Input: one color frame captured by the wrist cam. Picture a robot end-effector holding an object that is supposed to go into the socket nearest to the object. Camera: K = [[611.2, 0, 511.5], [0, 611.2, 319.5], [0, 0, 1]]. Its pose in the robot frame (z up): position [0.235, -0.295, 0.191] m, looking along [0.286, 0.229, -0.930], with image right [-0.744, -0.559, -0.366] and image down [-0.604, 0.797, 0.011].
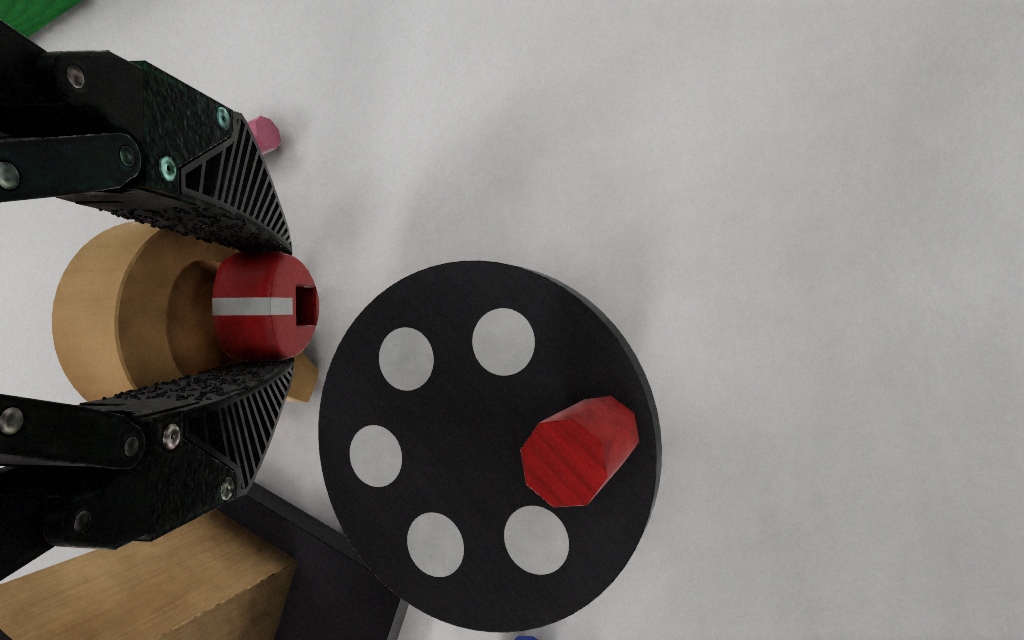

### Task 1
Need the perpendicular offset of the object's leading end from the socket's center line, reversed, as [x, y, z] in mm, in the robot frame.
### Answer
[-2.9, 3.9, 2.9]
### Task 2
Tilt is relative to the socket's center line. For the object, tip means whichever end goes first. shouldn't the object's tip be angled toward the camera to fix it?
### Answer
no
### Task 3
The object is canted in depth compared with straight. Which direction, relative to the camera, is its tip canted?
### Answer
Toward the camera
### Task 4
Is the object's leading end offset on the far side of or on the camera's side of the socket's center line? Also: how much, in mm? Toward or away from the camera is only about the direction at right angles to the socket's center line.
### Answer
3 mm to the far side
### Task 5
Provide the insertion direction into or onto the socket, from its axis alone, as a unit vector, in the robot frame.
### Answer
[0.80, 0.60, 0.00]
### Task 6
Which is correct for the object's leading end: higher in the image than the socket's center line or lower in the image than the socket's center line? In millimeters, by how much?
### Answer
5 mm higher
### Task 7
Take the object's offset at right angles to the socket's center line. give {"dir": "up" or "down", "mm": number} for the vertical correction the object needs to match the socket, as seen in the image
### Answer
{"dir": "down", "mm": 5}
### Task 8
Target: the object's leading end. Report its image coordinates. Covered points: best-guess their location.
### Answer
(240, 306)
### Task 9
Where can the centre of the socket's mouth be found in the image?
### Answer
(217, 322)
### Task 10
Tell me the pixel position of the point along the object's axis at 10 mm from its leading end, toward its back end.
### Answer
(270, 306)
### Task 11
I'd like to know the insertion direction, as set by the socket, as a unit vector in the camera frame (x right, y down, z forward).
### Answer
[-0.93, -0.01, 0.37]
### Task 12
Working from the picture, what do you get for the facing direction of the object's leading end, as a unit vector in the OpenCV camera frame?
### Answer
[-0.99, 0.00, 0.14]
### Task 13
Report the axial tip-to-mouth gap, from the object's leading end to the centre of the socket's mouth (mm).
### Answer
6
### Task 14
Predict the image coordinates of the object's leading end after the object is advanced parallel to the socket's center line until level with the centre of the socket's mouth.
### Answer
(224, 306)
